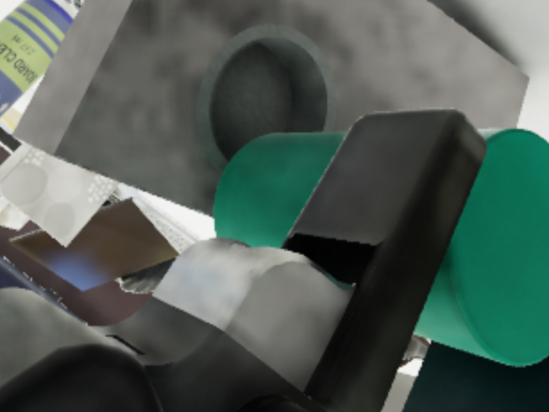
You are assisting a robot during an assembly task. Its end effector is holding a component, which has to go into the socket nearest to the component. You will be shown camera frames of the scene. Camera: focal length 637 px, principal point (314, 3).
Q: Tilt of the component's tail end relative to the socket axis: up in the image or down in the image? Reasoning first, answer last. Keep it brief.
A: Leading end at (276, 206)
50 mm back along its center line: (468, 233)
If it were straight, that would be at (468, 276)
The difference has a component of 41.4 px up in the image
At about 7.36 px/mm, that's 41.4 / 7.36 = 5.6 mm
Its tail end leans asin(5.6 / 50) = 6° that way, so its leading end points down in the image
So: Up

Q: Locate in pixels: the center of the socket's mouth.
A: (272, 106)

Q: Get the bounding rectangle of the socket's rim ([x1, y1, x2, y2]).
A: [209, 37, 327, 177]

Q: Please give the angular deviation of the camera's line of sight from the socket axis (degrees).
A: 33°

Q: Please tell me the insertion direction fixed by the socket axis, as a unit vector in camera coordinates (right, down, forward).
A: [-0.59, 0.06, 0.80]

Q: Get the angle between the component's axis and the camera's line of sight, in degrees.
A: 34°

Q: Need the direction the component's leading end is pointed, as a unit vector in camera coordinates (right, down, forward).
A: [-0.60, 0.17, 0.78]

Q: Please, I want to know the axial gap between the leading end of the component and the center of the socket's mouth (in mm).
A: 9.7 mm

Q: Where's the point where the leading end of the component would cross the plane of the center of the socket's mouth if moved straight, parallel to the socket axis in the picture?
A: (251, 197)
